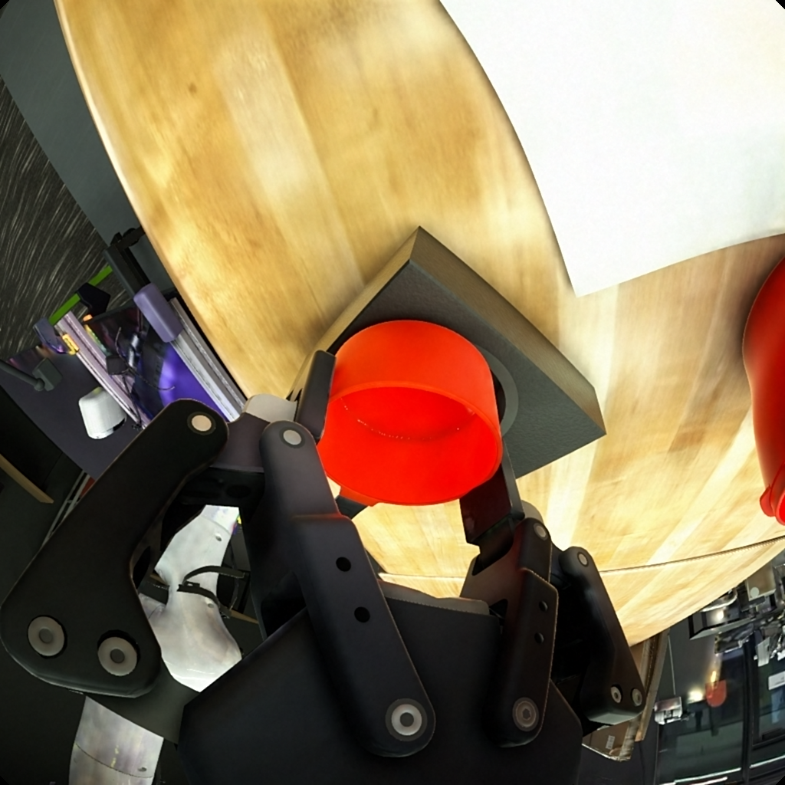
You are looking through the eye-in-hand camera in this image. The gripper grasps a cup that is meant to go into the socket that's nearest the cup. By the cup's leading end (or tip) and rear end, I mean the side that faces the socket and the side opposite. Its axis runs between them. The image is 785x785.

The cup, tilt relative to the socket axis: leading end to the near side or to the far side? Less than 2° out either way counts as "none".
far side

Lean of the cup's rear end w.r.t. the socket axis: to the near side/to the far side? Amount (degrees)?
2° to the near side

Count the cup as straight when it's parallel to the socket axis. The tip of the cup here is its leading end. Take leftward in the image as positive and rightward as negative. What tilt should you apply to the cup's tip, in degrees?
-3°

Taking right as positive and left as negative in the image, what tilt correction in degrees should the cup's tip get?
3°

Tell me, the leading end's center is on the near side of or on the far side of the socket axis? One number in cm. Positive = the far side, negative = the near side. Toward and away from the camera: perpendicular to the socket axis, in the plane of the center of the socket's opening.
-1.58

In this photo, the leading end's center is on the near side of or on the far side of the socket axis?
near side

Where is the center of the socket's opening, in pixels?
[426, 405]

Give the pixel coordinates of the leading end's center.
[410, 386]

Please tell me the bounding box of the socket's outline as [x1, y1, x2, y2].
[348, 342, 505, 452]

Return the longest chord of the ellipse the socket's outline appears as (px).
158

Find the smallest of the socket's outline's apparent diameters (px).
108

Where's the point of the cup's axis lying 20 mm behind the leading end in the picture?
[405, 426]

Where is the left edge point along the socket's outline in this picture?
[348, 393]

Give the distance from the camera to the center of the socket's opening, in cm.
15.6 cm

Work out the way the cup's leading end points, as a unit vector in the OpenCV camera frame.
[0.12, -0.68, 0.72]

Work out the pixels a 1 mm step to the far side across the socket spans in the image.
1.6

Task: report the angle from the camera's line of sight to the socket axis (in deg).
48

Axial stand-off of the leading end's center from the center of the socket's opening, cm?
0.59 cm

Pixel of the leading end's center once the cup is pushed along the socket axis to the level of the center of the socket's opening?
[412, 375]
